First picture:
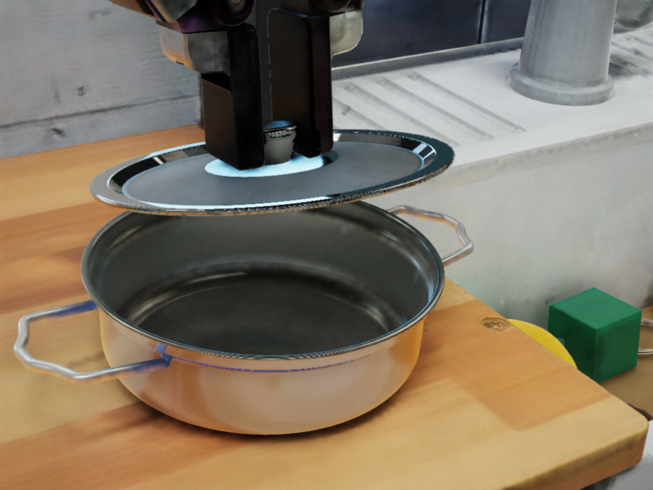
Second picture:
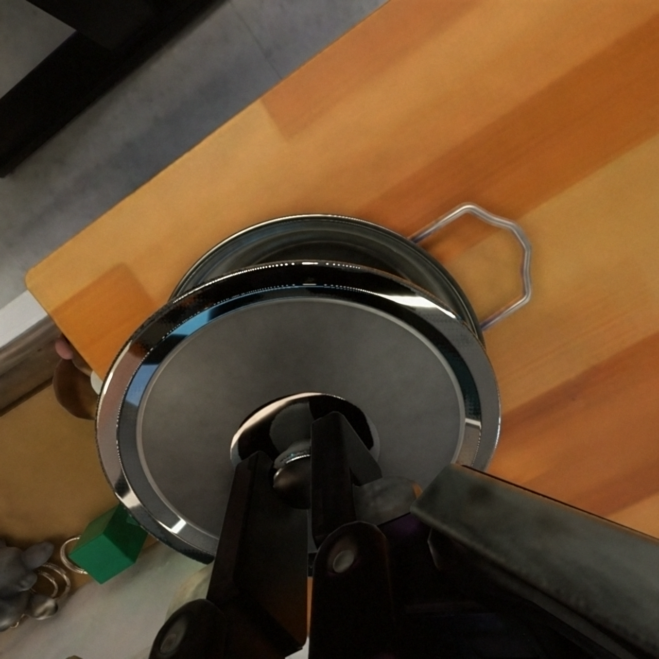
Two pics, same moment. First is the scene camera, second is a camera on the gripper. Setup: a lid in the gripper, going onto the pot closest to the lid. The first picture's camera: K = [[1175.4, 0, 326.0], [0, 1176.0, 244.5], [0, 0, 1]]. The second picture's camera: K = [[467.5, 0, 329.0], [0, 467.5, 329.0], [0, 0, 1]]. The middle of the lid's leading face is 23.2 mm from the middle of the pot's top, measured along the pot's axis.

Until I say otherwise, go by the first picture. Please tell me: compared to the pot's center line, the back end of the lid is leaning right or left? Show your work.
Leading end at [273, 175]
10 mm back along its center line: [269, 138]
If it were straight, that would be at [274, 141]
The difference has a component of 4.8 px left
At about 3.72 px/mm, that's 4.8 / 3.72 = 1.3 mm
Its back end leans asin(1.3 / 10) = 7° that way, so its leading end points right
So: left
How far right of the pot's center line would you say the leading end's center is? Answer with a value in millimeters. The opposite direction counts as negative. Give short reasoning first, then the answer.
Leading end at [273, 175], pot at [264, 259]
Gap along the axis ≈ 23.2 mm
Pushed straight on, it lands at [270, 250]
Its miss has a component of 5.4 px right
Scale that way ≈ 3.58 px/mm
Offset = 5.4 / 3.58 = 1.5 mm
So: 1.5
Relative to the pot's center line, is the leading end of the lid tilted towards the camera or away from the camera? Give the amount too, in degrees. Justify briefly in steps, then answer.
Leading end at [273, 175]
10 mm back along its center line: [269, 138]
If it were straight, that would be at [274, 141]
The difference has a component of 3.0 px away from the camera
At about 1.43 px/mm, that's 3.0 / 1.43 = 2.1 mm
Its back end leans asin(2.1 / 10) = 12° that way, so its leading end points towards the camera
So: towards, 12 degrees
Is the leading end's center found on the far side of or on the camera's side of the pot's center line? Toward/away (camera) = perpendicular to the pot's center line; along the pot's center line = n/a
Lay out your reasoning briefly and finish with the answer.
The first picture: leading end at [273, 175], pot at [264, 259]
The second picture: leading end at [305, 443], pot at [317, 386]
Let g be the gap along the axis, d the offset away from the first picture's camera, and s the offset to the right in the first picture
s ≈ 1.5 mm
In the first picture it looks 23.1 mm out along the axis: 0.88 g + 0.48 d = 23.1
In the second picture it looks 14.5 mm out along the axis: 0.39 g + 0.9 d + 0.18 s = 14.5
Solving: g = 23.1 mm, d = 5.8 mm
So: far side
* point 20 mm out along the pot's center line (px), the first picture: [266, 194]
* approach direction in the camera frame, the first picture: [-0.05, 0.89, 0.46]
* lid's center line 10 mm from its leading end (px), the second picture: [307, 472]
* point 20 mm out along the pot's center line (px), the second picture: [312, 416]
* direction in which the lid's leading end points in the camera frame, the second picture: [-0.09, -0.47, 0.88]
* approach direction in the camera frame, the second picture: [0.05, -0.27, 0.96]
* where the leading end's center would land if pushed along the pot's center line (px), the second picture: [313, 403]
